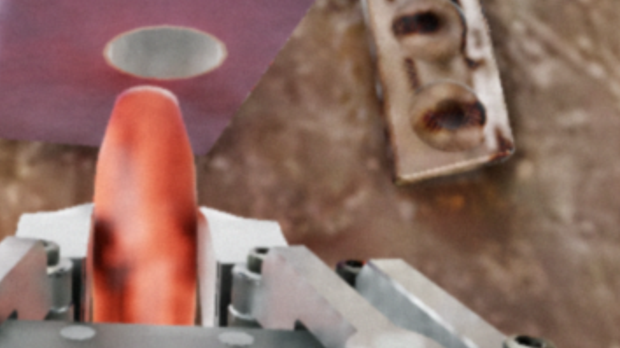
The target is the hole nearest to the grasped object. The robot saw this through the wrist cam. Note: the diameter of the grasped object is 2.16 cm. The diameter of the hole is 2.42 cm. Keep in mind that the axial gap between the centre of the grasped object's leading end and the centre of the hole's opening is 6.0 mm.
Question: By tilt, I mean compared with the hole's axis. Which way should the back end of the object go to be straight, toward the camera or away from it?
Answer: Away from the camera, by 9°.
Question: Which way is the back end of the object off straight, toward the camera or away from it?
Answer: Toward the camera, by 9°.
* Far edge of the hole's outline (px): (164, 78)
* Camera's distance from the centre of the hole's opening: 23.6 cm
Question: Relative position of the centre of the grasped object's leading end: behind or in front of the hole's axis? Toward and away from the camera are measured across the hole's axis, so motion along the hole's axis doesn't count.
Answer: Behind
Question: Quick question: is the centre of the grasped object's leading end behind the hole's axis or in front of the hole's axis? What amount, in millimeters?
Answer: Behind, 12.7 mm
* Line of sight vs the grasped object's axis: 58°
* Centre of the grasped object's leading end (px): (146, 103)
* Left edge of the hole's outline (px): (107, 54)
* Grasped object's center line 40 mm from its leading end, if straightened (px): (144, 278)
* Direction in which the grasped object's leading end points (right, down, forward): [0.05, -0.85, 0.52]
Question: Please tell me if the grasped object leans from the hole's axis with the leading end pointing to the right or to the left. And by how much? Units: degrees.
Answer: 0°
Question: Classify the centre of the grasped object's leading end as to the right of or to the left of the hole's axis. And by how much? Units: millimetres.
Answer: Left, 3.9 mm
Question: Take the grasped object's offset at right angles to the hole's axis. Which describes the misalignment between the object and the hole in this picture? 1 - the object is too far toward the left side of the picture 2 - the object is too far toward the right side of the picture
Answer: 1
